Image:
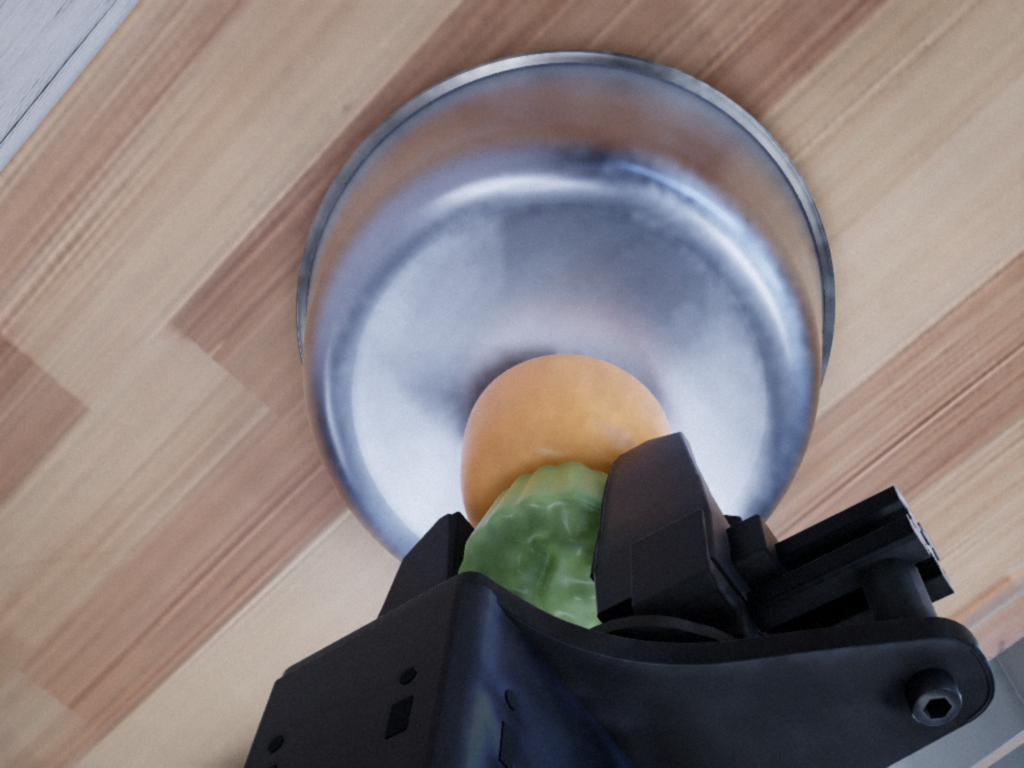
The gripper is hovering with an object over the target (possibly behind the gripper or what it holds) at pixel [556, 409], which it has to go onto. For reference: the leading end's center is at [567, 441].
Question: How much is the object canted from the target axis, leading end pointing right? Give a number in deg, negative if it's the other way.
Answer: -1
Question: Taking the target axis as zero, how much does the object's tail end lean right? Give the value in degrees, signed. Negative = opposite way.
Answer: 1
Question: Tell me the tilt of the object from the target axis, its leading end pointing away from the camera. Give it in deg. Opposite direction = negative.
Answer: -8
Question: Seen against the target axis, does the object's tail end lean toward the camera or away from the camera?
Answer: Away
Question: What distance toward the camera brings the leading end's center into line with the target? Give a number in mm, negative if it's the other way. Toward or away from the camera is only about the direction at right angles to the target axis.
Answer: 4.6
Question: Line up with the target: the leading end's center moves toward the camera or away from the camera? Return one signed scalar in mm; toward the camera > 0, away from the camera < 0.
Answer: 4.6
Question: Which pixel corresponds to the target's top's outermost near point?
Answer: [568, 176]
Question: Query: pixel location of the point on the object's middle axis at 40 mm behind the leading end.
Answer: [566, 580]
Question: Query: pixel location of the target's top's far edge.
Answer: [546, 610]
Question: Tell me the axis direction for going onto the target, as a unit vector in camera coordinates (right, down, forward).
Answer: [0.06, -0.36, 0.93]
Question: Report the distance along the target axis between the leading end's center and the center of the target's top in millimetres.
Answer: 3.8 mm
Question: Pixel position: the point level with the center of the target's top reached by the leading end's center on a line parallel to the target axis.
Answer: [568, 433]
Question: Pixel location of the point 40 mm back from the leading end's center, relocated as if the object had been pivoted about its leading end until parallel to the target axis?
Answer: [563, 550]
